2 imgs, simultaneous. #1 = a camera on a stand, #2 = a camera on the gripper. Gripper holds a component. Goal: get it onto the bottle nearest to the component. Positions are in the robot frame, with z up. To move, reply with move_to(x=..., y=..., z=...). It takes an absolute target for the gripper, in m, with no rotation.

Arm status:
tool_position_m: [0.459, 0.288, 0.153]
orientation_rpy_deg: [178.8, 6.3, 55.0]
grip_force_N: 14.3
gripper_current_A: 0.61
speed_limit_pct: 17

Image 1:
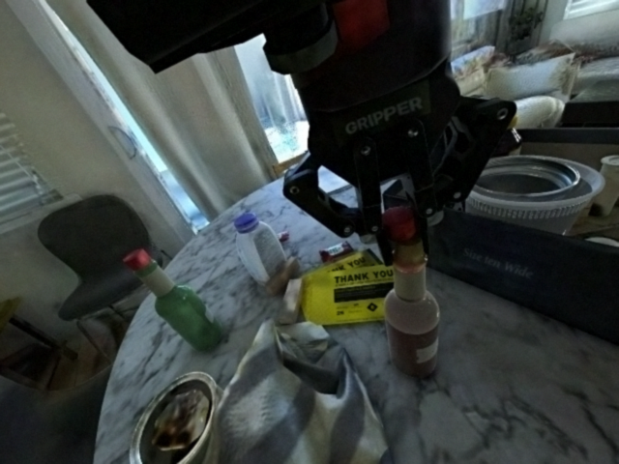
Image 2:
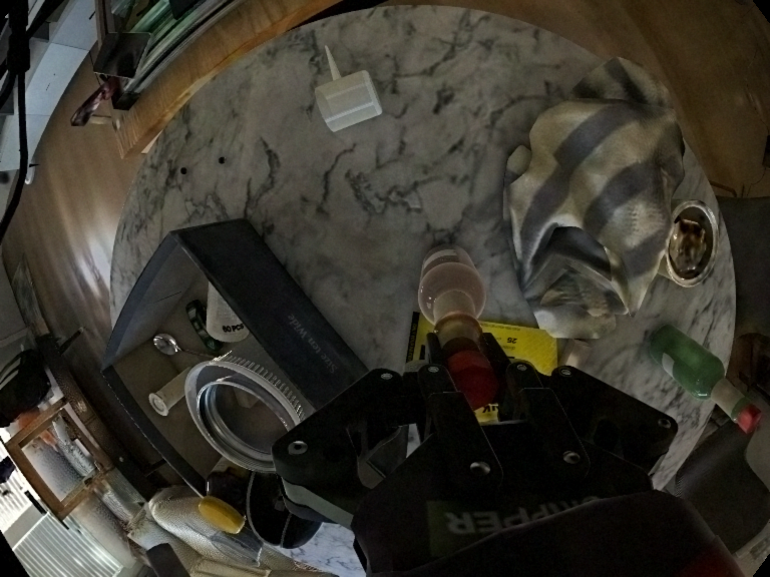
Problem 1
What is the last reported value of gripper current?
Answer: 0.61 A

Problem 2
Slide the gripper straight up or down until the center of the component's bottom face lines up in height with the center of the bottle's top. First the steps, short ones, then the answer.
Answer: Now at [0.459, 0.288, 0.153]
Move by [0.000, 0.000, -0.002]
x: 0.459 + 0.000 = 0.459
y: 0.288 + 0.000 = 0.288
z: 0.153 - 0.002 = 0.151
Answer: move_to(x=0.459, y=0.288, z=0.151)
